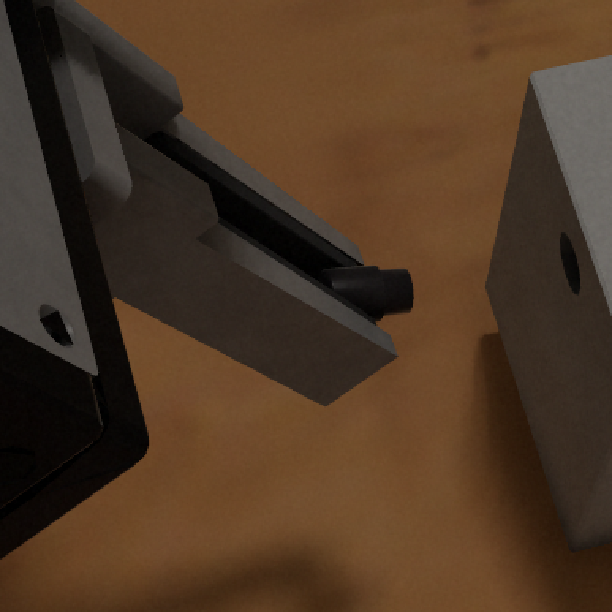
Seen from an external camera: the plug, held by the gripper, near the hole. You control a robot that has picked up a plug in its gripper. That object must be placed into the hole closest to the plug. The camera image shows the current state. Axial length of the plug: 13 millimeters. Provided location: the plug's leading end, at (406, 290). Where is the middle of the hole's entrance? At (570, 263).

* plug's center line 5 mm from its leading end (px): (373, 293)
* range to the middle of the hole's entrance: 32.3 cm
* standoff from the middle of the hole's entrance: 25 mm
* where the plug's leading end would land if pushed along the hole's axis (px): (569, 252)
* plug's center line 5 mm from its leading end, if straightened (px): (372, 298)
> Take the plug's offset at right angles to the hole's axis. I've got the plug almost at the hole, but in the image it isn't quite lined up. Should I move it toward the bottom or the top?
bottom
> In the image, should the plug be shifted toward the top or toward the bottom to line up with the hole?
Toward the bottom
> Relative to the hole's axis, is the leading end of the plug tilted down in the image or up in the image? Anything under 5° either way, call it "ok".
down
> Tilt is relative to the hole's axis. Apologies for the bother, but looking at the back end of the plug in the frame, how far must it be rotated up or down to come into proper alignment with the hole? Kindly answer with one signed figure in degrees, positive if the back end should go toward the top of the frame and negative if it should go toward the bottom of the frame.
-8°
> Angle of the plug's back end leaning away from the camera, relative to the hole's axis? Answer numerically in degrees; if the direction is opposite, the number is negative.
-10
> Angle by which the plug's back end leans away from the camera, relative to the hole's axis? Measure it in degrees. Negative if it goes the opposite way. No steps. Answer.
-10
